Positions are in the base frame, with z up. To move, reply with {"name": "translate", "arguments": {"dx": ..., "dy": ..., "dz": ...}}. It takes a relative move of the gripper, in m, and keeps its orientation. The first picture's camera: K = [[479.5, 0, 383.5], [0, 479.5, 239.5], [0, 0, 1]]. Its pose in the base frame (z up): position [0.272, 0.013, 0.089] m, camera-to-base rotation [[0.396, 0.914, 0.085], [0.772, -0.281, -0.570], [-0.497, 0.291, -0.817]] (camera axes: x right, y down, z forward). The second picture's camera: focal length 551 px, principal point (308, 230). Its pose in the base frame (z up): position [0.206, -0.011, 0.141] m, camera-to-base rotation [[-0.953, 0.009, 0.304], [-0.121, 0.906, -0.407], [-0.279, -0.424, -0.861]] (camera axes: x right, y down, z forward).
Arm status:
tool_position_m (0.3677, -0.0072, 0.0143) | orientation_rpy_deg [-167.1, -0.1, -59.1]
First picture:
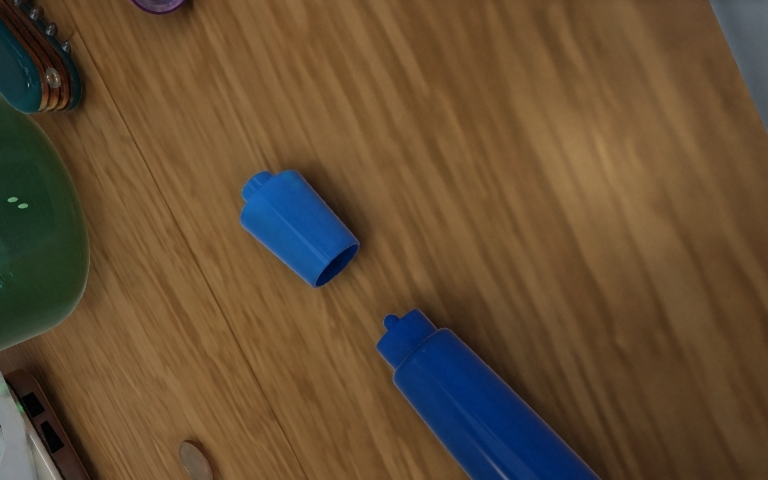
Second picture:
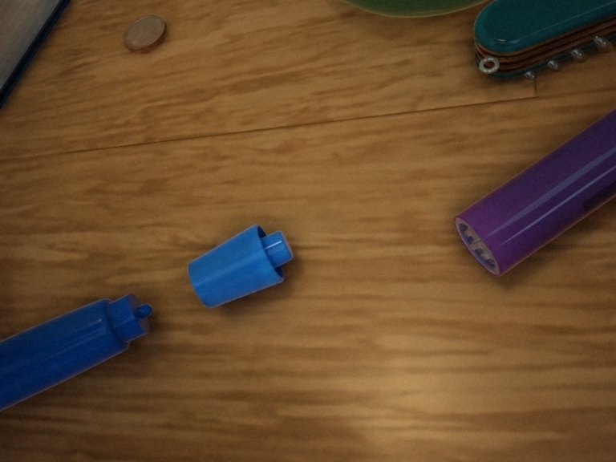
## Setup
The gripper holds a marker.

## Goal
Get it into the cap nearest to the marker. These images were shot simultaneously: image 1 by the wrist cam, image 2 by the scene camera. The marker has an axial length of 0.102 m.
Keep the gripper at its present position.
{"name": "translate", "arguments": {"dx": 0.0000, "dy": 0.0000, "dz": 0.0000}}
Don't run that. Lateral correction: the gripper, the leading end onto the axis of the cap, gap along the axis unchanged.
{"name": "translate", "arguments": {"dx": -0.0001, "dy": 0.0002, "dz": -0.0002}}
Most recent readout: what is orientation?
[-167.1, -0.1, -59.1]
